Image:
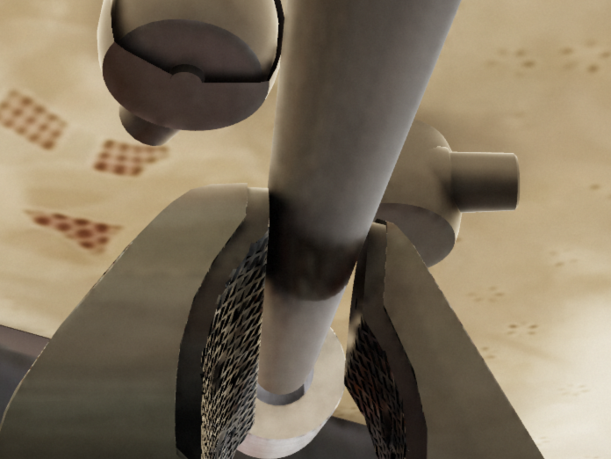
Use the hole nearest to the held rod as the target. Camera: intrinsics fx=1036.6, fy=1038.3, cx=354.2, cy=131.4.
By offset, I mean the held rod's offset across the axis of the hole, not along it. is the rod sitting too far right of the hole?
no

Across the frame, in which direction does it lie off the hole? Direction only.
left

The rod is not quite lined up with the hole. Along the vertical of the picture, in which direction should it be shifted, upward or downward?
Upward

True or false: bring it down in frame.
False

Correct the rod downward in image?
No
